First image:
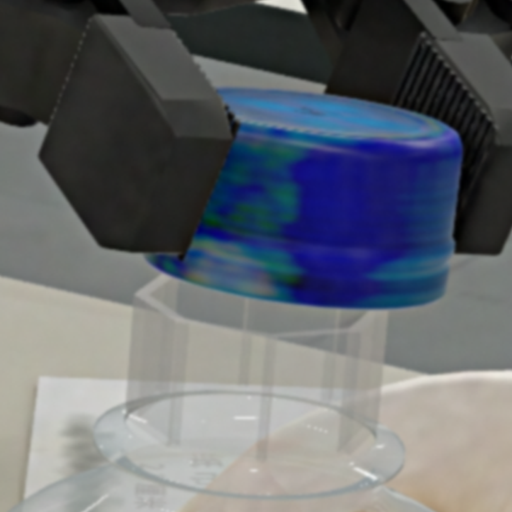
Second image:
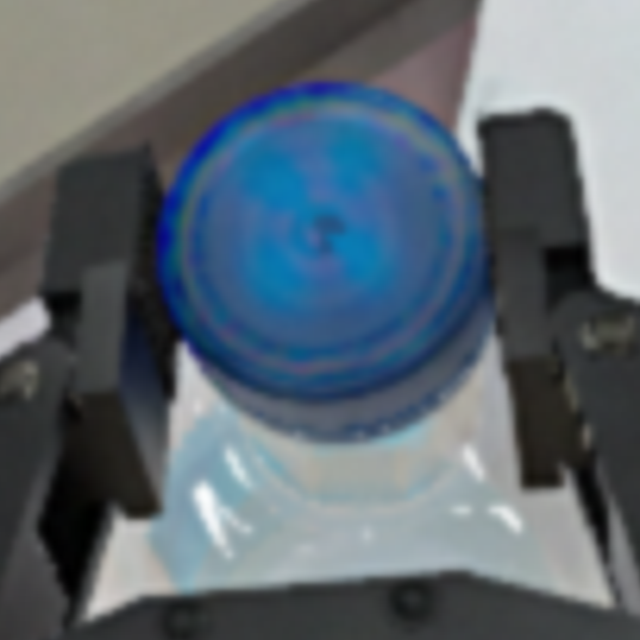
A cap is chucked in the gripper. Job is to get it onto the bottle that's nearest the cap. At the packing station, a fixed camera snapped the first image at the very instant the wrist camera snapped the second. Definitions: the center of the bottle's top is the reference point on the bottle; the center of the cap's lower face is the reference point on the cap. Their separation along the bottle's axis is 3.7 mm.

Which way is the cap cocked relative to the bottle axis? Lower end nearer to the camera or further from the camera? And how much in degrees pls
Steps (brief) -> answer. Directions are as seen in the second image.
If it were straight, the cap would be seen about 21° from end-on
It's seen about 19° from end-on
Its upper end leans 21 - 19 = 2° nearer to the camera, so its lower end points further from the camera
Answer: further, 2°
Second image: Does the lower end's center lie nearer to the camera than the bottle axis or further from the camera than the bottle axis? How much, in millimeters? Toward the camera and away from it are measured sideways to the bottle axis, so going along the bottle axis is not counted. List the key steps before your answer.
The second image: lower end at (340, 291), bottle at (356, 338)
The first image: lower end at (294, 275), bottle at (262, 300)
Let g be the gap along the axis, d the offset away from the second image's camera, and s the offset to the right in the second image
s ≈ -1.2 mm
In the second image it looks 4.7 mm out along the axis: 0.34 g + 0.94 d + 0.01 s = 4.7
In the first image it looks 2.8 mm out along the axis: 0.96 g - 0.24 d - 0.15 s = 2.8
Solving: g = 3.7 mm, d = 3.7 mm
Answer: further, 3.7 mm
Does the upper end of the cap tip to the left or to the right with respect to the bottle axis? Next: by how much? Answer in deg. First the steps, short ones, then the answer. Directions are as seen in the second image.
Lower end at (340, 291)
10 mm back along its center line: (328, 257)
If it were straight, that would be at (337, 252)
The difference has a component of 9.1 px to the left
At about 10.64 px/mm, that's 9.1 / 10.64 = 0.9 mm
Its upper end leans asin(0.9 / 10) = 5° that way, so its lower end points to the right
Answer: left, 5°
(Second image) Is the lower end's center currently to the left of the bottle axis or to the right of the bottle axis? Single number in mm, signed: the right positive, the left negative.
-1.2
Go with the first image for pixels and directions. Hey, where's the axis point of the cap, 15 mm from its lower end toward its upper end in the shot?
(313, 132)
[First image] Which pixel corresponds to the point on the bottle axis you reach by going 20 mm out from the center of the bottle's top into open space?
(278, 113)
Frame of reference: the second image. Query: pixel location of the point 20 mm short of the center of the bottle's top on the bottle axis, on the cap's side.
(351, 261)
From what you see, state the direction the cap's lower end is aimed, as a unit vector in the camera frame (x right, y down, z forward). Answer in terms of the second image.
[0.16, 0.29, 0.95]
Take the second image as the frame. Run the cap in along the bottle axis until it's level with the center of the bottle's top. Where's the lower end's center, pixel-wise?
(341, 304)
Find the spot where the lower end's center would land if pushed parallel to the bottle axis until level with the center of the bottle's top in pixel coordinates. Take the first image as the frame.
(291, 309)
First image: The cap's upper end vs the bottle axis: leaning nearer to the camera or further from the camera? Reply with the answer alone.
further
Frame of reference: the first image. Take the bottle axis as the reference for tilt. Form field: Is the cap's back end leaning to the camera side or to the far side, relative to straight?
The back end leans 5° to the far side.
